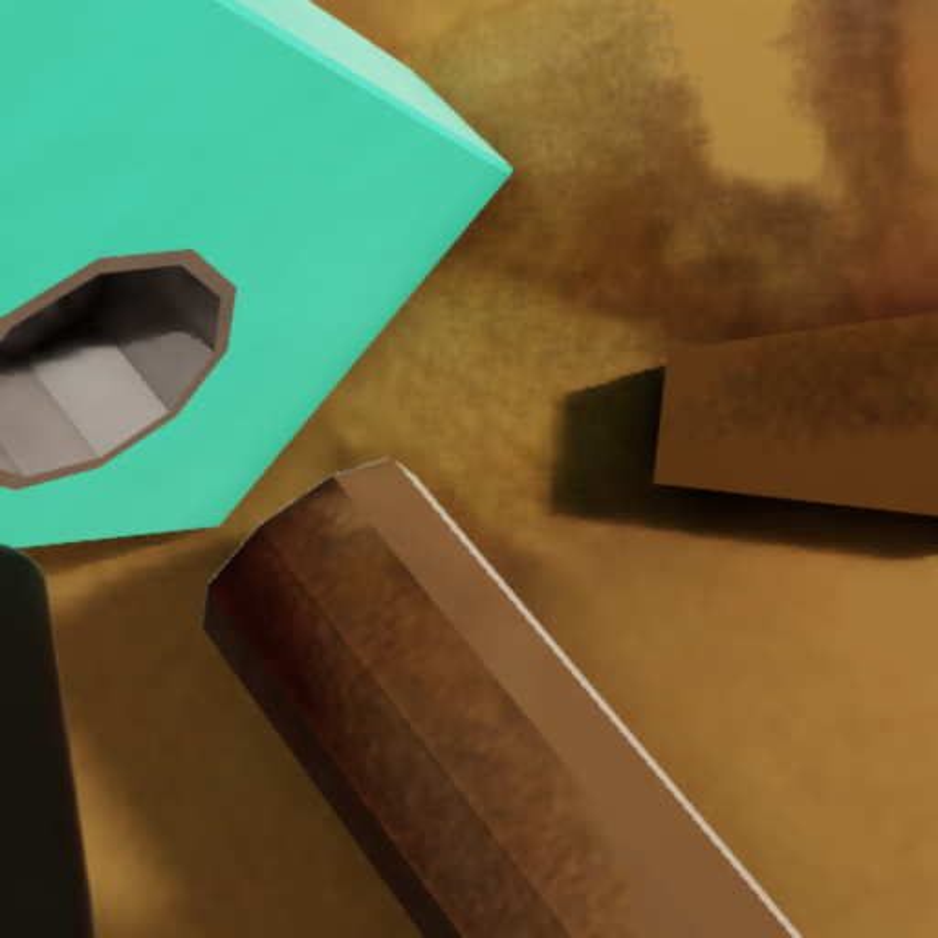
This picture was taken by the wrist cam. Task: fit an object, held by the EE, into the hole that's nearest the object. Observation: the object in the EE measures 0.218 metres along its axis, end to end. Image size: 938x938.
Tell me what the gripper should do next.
Move the object 0.74 cm left and 2.05 cm closer to the camera. Then push it straight in.
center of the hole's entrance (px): [99, 375]
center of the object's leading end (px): [308, 544]
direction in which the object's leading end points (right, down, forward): [-0.62, -0.72, 0.30]
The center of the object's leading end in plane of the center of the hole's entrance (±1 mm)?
no
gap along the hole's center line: 2.82 cm
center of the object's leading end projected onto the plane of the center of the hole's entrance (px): [193, 403]
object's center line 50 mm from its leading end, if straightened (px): [546, 835]
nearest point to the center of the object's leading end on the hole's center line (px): [227, 537]
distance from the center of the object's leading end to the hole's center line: 2.18 cm
